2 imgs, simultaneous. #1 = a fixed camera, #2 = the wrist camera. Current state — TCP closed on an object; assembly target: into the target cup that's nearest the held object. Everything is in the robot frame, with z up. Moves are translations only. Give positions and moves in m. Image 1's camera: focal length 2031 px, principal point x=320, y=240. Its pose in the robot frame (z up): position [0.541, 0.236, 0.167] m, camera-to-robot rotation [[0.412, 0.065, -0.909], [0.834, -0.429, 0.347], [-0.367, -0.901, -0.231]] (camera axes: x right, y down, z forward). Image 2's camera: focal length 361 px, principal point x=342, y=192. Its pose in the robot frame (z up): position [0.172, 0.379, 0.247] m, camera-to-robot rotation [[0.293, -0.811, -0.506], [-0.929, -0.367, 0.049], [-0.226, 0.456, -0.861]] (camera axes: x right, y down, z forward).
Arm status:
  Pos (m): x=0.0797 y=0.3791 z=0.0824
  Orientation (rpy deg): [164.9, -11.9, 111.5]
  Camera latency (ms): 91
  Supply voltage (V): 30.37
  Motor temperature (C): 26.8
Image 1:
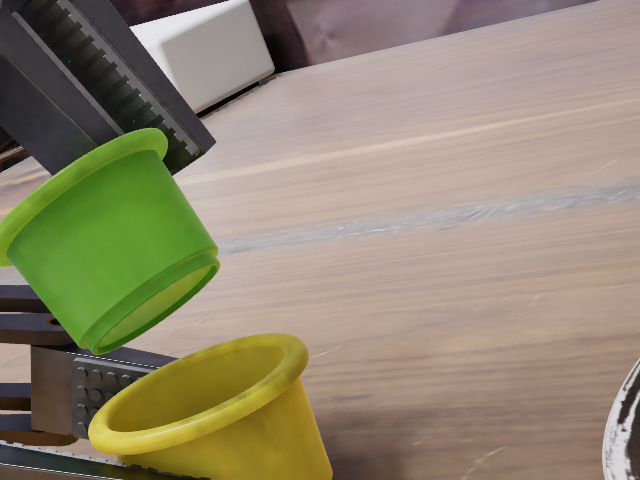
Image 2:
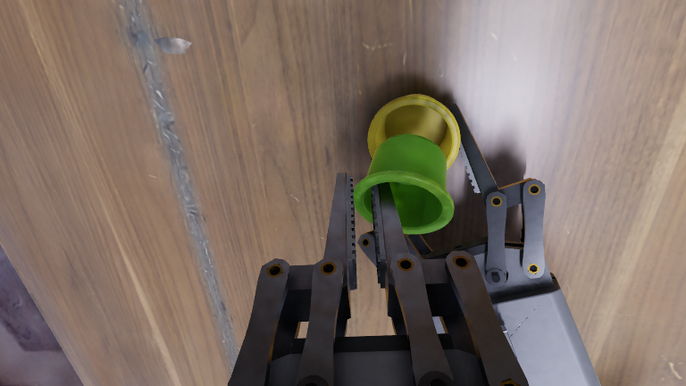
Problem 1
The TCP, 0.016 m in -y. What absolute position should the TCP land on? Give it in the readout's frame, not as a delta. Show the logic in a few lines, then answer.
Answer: Now at x=0.0797 y=0.3791 z=0.0824
Move by x=0.0000 y=-0.0160 z=0.0000
x: 0.0797 + 0.0000 = 0.0797
y: 0.3791 - 0.0160 = 0.3631
z: 0.0824 + 0.0000 = 0.0824
Final answer: x=0.0797 y=0.3631 z=0.0824
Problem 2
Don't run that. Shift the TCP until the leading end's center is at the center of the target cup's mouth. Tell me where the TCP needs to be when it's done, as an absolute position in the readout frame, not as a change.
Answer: x=0.0814 y=0.3798 z=0.0626
